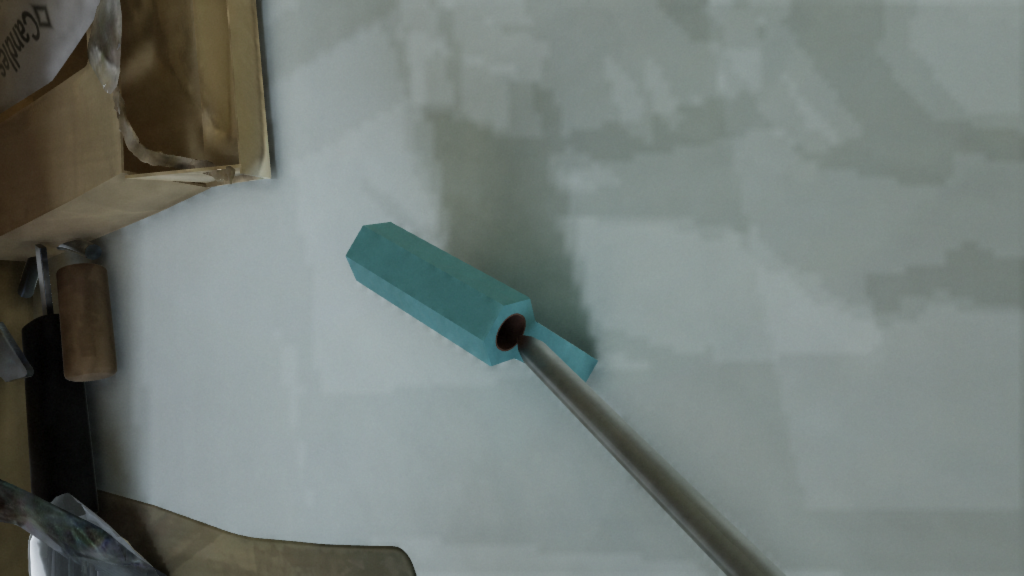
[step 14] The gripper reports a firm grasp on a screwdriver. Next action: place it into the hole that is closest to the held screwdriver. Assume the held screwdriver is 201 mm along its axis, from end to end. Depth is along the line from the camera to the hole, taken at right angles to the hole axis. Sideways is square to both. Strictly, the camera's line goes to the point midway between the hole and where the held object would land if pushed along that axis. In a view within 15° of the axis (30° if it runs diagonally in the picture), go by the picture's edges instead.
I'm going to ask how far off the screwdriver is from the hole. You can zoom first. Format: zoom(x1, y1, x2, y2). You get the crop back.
zoom(460, 270, 620, 430)
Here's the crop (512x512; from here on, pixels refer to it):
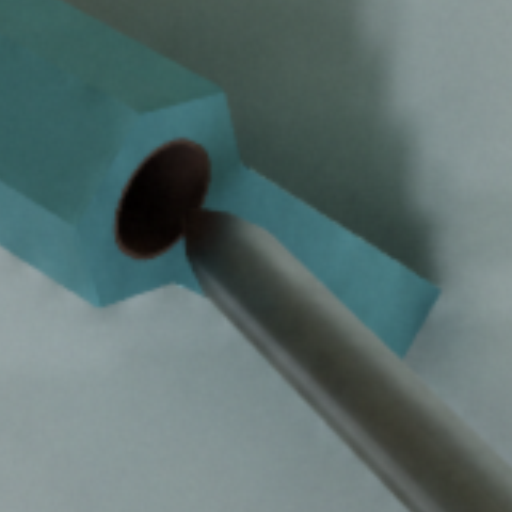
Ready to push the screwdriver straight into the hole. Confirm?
No. Swing the screwdriver's back end 9 deg toward the top of the picture and 20 deg to the far side, pivoting on its leading end. Move the screwdriver 4 mm to the near side. Then push it straight in.
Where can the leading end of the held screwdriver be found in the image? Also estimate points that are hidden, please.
[191, 217]
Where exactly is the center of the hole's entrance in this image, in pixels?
[163, 199]
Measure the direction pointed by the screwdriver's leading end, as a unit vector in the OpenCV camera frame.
[-0.42, -0.39, 0.82]
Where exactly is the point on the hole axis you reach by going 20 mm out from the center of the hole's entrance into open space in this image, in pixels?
[382, 329]
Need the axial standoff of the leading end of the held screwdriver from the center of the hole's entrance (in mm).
0
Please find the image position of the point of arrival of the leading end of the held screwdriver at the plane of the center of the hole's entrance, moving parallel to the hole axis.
[186, 214]
